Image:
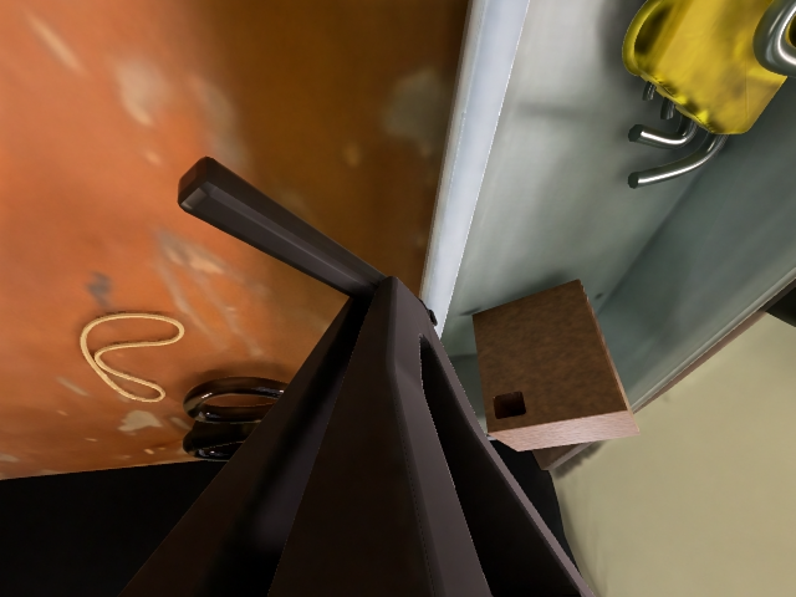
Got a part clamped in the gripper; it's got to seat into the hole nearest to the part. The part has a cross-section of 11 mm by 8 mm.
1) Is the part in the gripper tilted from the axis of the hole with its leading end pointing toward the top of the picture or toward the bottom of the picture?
Up
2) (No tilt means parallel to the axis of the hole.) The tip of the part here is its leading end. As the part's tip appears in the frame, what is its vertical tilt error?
Tip tilted up
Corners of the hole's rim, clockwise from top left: (492, 396), (521, 390), (526, 414), (495, 419)
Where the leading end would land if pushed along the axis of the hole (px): (505, 394)
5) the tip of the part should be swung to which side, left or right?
right
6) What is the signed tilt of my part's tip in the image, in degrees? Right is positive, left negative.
-3°
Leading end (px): (418, 322)
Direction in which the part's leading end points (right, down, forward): [0.51, 0.31, 0.80]
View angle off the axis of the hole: 26 degrees
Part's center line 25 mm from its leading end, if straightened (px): (362, 275)
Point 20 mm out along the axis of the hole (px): (488, 388)
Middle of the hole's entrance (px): (508, 405)
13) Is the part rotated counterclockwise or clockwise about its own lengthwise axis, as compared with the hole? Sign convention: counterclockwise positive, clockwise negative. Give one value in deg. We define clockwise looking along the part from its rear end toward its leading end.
12
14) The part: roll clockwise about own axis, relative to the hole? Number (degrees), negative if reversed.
-12
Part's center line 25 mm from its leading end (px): (367, 293)
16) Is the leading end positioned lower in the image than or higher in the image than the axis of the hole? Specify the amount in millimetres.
4.5 mm higher
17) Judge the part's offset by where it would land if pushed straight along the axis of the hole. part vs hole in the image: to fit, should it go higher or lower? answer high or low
low
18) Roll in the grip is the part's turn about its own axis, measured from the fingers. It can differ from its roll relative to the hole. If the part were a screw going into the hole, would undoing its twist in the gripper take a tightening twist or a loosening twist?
It would take a tightening twist of 7 degrees.
